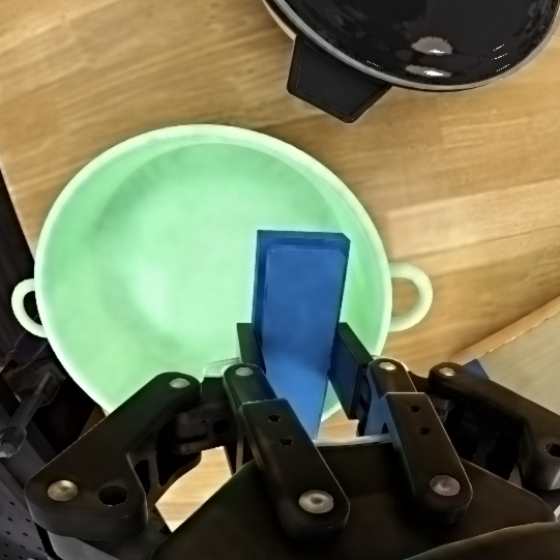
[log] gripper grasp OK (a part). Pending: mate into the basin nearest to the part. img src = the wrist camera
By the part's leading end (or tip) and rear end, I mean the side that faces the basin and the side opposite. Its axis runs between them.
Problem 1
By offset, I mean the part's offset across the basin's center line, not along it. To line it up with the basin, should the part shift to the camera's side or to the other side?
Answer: the camera's side

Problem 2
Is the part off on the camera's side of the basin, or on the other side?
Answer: the other side

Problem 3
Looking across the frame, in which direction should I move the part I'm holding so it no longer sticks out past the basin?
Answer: To the left.

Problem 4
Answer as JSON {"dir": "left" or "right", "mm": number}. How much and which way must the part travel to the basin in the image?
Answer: {"dir": "left", "mm": 35.8}

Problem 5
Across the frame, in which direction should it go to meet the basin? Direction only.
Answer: left

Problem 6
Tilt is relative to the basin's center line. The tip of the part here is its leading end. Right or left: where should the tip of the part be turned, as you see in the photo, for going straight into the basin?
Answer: right

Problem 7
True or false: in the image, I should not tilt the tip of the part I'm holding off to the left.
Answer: True

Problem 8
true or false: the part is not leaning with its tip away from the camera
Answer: false

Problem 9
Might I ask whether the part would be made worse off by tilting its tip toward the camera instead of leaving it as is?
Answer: No

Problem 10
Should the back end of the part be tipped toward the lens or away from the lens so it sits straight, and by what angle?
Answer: Away from the lens, 4°
